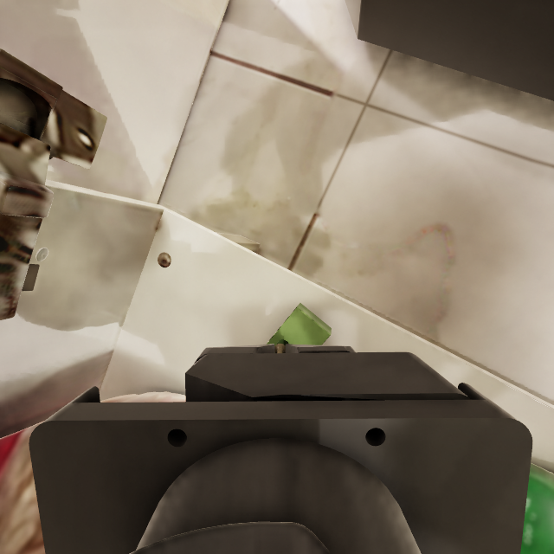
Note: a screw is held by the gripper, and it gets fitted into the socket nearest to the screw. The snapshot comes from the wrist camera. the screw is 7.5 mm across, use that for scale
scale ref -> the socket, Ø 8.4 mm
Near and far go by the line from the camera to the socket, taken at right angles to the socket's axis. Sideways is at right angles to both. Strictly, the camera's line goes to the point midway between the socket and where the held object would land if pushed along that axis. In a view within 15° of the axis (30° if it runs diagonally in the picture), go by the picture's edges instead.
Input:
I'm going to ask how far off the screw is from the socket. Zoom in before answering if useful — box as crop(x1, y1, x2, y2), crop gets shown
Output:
crop(240, 300, 340, 400)
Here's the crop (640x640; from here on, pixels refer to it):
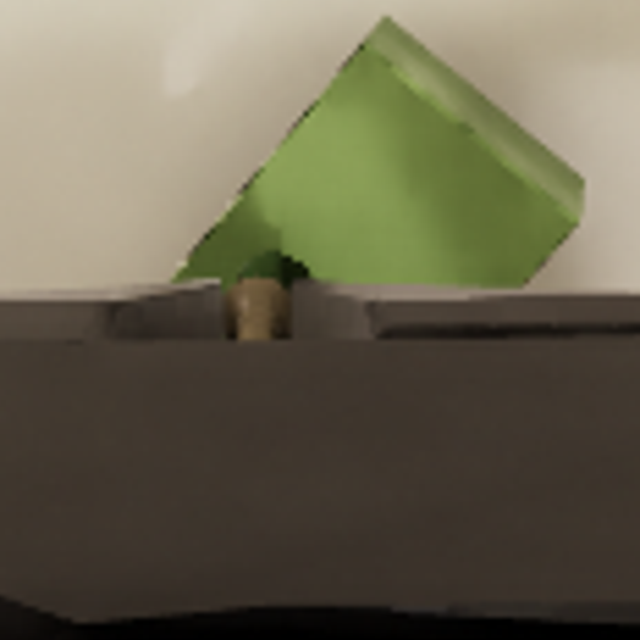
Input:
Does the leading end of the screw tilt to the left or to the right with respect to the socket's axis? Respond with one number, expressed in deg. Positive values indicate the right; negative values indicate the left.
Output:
-13
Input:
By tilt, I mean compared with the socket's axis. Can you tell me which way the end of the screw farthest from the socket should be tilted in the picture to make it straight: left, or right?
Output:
Left
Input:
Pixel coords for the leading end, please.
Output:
(257, 312)
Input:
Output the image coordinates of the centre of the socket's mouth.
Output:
(275, 292)
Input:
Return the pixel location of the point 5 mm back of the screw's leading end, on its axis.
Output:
(257, 336)
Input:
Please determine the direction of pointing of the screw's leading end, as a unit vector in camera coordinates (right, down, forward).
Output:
[0.01, -0.17, 0.99]
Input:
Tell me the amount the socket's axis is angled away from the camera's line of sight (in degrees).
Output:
24
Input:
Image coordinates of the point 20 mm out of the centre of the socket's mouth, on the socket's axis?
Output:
(228, 374)
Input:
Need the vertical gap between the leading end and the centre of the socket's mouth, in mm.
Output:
6.0
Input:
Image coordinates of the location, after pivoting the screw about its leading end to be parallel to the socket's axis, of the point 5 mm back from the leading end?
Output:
(245, 332)
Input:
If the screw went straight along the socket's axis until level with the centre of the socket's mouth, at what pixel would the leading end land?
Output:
(270, 290)
